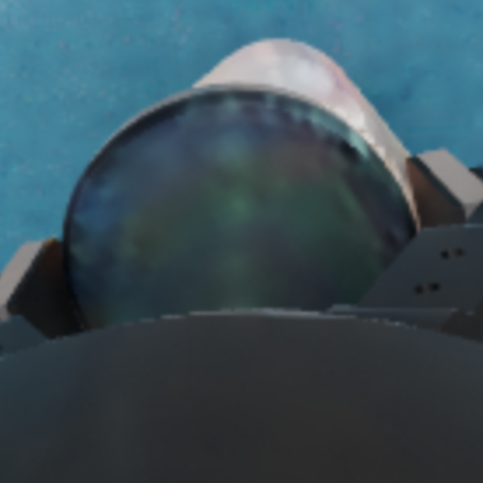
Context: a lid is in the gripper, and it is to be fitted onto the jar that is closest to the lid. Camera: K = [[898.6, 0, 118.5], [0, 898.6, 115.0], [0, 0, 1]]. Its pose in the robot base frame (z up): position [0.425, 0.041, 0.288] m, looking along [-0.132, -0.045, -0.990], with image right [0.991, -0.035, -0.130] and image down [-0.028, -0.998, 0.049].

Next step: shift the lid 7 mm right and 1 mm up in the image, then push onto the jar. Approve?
Not yet. Swing the lid's tail end 8 deg up in the image, pivoting on its leading end. Then make that move, and slide it straight on.

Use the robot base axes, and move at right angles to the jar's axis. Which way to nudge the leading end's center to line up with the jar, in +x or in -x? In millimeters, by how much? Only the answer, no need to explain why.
7 mm +x

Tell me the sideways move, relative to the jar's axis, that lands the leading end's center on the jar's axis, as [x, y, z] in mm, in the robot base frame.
[6.6, 0.4, 0.0]

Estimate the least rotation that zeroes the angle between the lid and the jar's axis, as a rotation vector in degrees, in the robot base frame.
[-8, -1, 0]

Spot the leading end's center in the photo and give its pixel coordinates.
(238, 249)

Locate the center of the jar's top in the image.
(268, 228)

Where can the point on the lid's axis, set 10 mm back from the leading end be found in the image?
(239, 267)

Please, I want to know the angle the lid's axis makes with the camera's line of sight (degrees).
20

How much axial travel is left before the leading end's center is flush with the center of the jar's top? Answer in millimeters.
Unclear when looking along the axis: roughly 11 to 32 mm. A side view would help.

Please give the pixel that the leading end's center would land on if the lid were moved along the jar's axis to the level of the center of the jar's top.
(238, 231)
